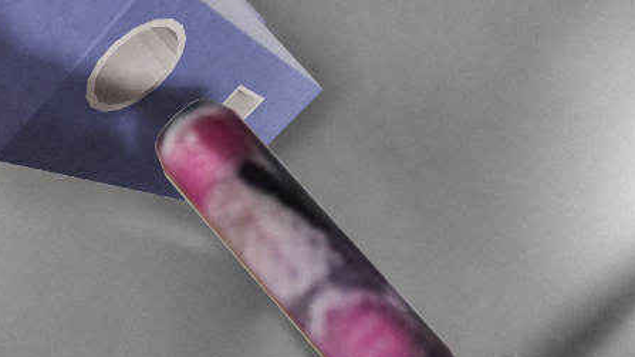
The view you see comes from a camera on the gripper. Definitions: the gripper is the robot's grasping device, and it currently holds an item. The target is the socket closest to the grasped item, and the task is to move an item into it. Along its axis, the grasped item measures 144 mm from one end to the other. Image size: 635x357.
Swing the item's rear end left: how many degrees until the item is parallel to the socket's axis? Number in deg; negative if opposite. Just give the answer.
2

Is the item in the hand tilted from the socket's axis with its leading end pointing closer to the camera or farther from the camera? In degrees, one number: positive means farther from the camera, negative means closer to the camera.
-7

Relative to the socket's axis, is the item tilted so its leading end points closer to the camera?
Yes
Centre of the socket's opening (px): (137, 66)
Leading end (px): (183, 124)
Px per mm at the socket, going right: 5.6
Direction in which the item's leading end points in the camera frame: [-0.65, -0.73, 0.21]
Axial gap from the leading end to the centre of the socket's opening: 14.8 mm
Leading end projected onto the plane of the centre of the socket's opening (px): (136, 67)
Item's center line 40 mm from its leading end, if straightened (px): (327, 299)
